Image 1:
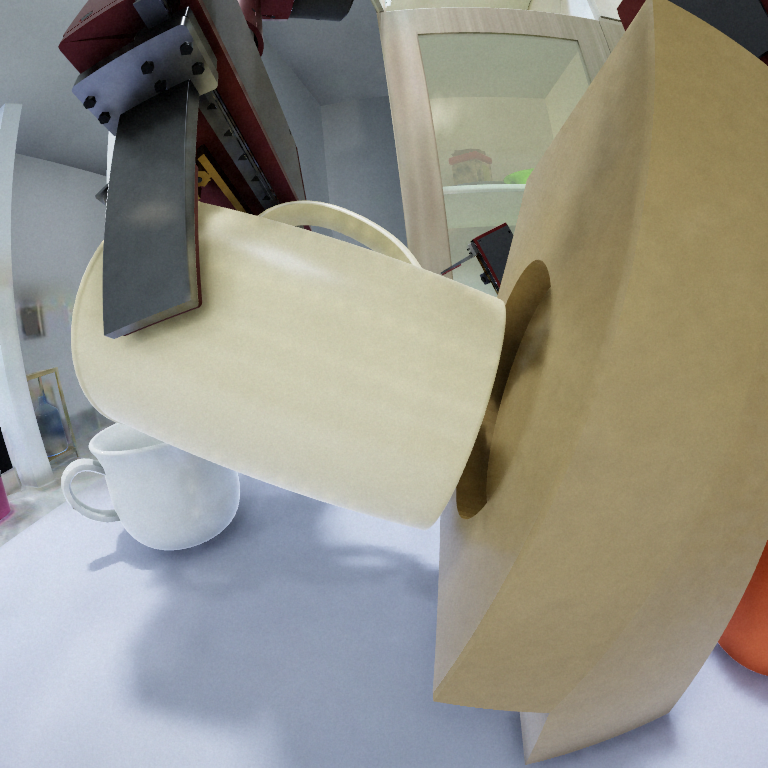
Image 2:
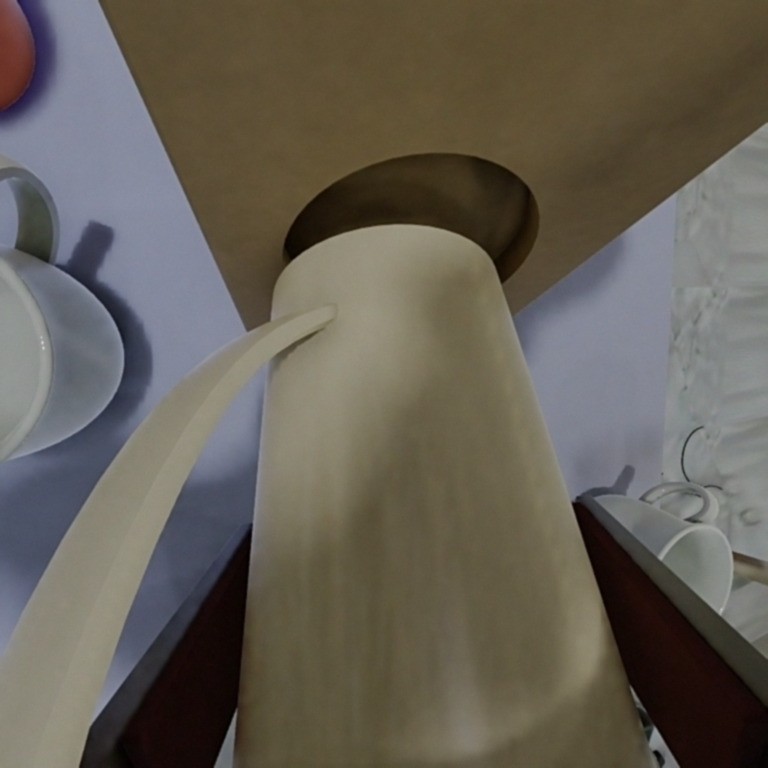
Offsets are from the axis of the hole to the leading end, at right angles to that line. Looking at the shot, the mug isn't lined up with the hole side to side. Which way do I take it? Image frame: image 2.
Right
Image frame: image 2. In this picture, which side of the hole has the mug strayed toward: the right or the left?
It has strayed toward the left.
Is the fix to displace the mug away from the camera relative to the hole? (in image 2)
No
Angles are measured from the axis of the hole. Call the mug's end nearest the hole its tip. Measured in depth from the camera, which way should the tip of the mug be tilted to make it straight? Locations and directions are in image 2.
Toward the camera
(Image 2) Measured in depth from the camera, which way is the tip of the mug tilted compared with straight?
Away from the camera
